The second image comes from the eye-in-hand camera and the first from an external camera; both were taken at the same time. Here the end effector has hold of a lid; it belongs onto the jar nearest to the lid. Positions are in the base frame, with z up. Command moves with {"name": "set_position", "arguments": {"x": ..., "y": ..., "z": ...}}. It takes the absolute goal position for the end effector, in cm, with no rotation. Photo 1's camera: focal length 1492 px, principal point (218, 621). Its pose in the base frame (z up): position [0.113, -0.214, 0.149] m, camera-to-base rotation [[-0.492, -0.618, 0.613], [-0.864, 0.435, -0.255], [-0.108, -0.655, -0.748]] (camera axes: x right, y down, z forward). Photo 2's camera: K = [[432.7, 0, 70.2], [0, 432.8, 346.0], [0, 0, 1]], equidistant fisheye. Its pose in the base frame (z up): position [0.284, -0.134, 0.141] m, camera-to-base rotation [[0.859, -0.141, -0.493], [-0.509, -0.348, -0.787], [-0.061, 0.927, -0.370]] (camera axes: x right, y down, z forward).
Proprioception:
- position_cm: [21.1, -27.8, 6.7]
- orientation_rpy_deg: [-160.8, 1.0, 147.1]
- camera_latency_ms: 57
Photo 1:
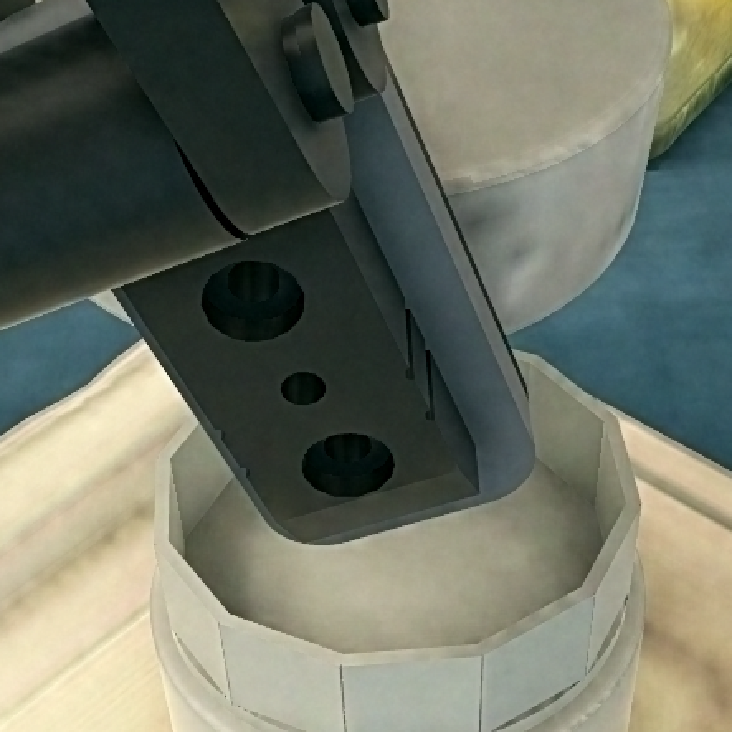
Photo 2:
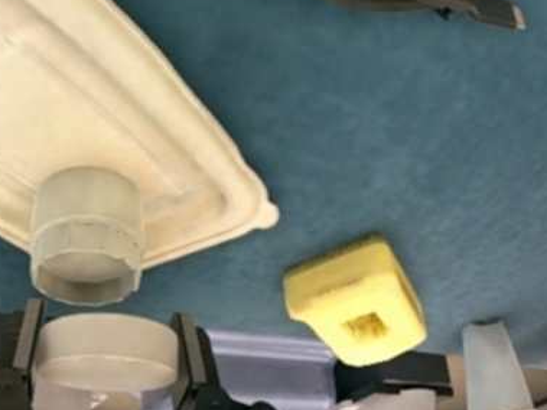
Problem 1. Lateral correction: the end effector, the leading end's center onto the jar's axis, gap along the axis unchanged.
{"name": "set_position", "arguments": {"x": 20.0, "y": -27.6, "z": 6.7}}
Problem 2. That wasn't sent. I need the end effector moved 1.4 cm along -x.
{"name": "set_position", "arguments": {"x": 19.7, "y": -27.8, "z": 6.7}}
